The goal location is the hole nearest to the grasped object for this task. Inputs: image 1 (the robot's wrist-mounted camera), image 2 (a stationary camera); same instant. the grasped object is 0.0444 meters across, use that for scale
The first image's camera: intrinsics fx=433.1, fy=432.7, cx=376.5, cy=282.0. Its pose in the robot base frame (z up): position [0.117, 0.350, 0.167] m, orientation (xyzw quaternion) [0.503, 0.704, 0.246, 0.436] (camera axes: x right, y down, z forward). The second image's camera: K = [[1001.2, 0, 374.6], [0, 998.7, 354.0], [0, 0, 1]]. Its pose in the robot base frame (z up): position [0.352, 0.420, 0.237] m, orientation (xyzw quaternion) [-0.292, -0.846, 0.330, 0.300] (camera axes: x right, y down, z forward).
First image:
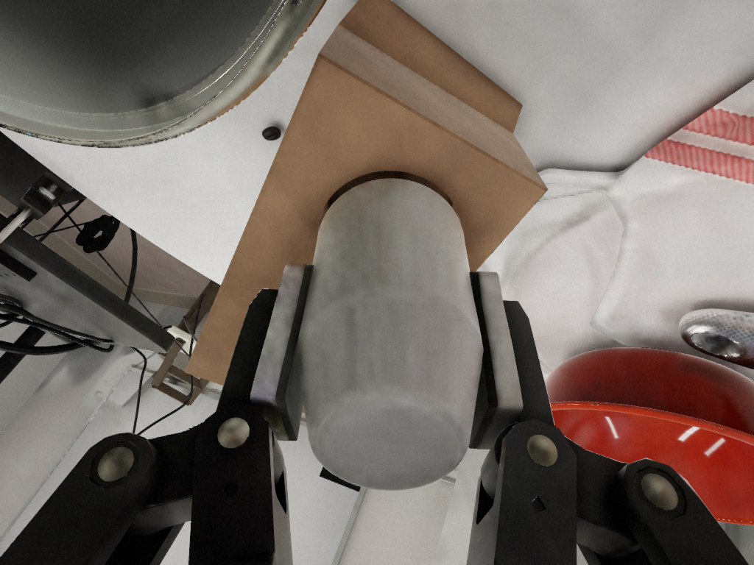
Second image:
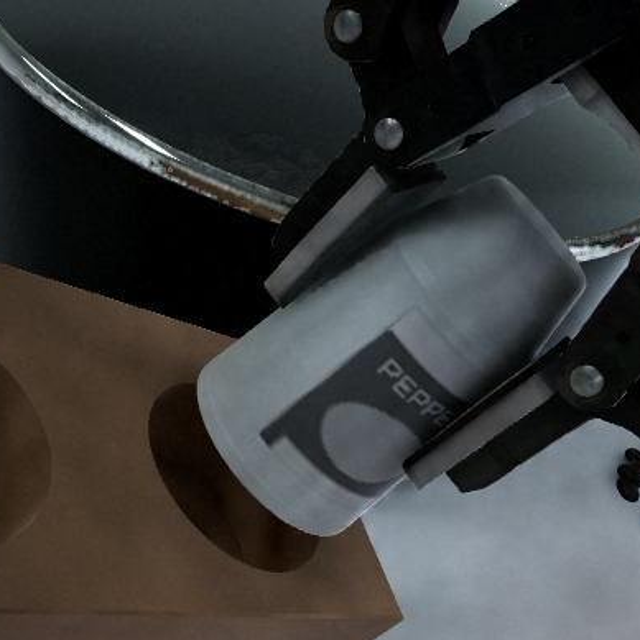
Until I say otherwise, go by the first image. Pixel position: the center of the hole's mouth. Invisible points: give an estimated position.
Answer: (389, 238)
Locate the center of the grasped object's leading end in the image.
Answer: (390, 247)
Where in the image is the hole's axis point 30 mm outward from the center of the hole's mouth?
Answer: (388, 297)
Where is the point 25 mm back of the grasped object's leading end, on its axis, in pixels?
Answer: (389, 294)
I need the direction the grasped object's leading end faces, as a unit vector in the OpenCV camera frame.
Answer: [0.03, -0.55, 0.83]
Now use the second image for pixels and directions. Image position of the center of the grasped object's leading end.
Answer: (276, 446)
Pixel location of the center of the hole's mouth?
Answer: (239, 473)
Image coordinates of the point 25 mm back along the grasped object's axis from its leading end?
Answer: (364, 374)
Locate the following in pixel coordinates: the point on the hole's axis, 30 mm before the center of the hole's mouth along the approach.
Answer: (339, 390)
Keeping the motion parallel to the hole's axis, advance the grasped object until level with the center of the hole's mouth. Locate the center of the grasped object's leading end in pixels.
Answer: (245, 471)
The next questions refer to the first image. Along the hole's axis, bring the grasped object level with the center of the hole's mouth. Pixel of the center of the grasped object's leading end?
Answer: (390, 231)
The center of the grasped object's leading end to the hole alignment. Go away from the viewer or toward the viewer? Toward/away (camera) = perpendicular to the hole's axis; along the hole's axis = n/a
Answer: Away
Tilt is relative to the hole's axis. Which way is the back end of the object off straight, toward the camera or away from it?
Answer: Toward the camera, by 5°.
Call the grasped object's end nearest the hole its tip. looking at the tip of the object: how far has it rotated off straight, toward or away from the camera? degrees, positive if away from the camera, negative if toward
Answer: +5°
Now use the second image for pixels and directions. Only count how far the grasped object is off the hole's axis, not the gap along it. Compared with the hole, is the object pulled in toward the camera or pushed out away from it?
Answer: Pushed out
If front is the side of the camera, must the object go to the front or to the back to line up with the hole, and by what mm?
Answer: To the front, 3 mm.
